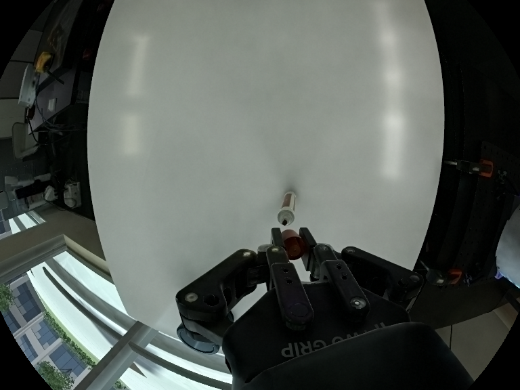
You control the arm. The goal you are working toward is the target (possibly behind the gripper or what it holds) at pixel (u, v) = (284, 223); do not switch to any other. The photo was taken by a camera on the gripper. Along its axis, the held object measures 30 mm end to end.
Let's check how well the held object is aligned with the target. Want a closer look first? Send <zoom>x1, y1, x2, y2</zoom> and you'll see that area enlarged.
<zoom>230, 210, 330, 310</zoom>
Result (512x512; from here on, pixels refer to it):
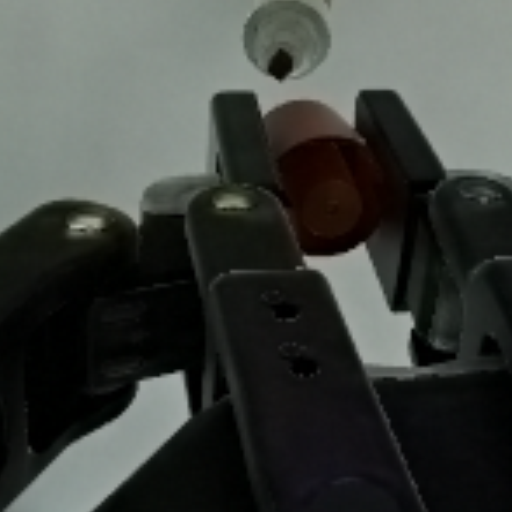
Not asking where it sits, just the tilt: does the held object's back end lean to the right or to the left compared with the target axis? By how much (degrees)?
Right, 10.6°
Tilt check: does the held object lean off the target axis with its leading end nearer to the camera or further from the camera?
Further
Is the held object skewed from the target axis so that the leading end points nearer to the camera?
No
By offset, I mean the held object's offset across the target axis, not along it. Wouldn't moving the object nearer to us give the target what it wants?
Yes
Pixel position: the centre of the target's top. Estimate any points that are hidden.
[279, 71]
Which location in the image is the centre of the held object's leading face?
[300, 149]
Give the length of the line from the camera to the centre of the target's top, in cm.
19.0 cm
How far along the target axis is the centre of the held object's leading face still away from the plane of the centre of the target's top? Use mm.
17.7 mm
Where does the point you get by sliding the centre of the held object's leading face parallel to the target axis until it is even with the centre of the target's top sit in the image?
[306, 108]
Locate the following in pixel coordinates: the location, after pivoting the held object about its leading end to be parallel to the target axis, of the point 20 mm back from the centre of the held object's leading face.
[291, 204]
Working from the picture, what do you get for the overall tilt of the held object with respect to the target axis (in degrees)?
15.2°
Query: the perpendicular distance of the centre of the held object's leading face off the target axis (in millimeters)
9.2 mm
